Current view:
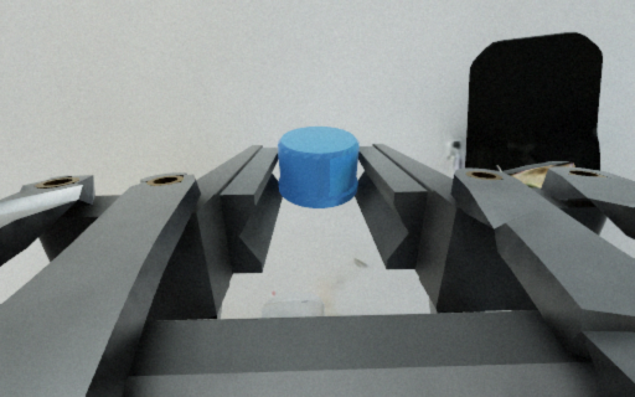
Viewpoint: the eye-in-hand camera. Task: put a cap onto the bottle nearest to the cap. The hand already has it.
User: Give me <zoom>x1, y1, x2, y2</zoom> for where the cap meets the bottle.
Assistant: <zoom>180, 70, 480, 370</zoom>
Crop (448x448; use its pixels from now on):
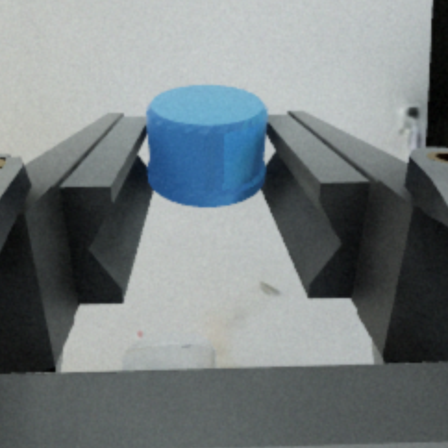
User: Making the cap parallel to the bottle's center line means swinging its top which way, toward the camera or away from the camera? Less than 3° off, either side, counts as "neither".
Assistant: Away
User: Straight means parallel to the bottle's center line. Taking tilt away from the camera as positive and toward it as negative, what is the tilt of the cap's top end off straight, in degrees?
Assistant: -26.8°
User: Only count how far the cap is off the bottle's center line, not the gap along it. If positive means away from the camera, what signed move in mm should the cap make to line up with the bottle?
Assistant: -6 mm
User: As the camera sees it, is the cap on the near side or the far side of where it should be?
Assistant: the far side
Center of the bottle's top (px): (169, 354)
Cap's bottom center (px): (206, 173)
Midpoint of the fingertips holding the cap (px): (206, 152)
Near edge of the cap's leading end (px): (211, 207)
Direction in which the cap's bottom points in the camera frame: [0.00, 0.83, 0.55]
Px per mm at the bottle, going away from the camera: 1.9
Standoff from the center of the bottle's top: 49 mm
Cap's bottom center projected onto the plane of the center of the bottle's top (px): (213, 340)
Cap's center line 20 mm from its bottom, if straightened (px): (203, 101)
